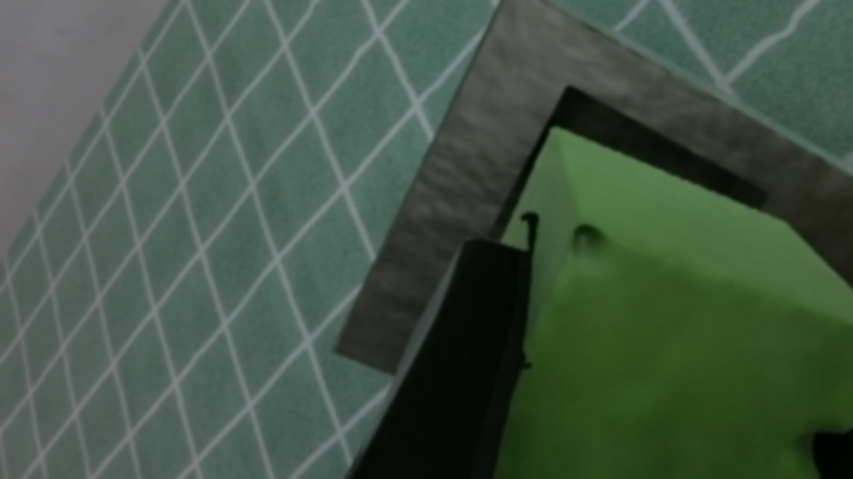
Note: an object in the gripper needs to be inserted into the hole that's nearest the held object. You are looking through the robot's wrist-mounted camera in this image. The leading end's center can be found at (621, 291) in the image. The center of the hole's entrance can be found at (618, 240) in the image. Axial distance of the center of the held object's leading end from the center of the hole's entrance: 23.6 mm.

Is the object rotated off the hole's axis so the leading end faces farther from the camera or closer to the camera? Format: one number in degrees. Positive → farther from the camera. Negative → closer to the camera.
-4
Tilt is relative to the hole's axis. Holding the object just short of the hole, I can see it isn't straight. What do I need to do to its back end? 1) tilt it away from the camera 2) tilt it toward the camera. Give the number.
2
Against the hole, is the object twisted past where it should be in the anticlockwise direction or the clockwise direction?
anticlockwise
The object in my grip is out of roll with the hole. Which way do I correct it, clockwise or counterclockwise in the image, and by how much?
Clockwise, by 4°.
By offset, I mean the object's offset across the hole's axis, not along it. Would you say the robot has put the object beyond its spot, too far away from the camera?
No
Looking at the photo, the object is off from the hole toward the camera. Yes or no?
Yes
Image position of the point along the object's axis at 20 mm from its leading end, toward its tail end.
(655, 378)
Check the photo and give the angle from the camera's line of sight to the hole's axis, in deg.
20
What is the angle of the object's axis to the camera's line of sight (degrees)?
29
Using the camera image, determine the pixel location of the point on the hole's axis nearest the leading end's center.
(627, 302)
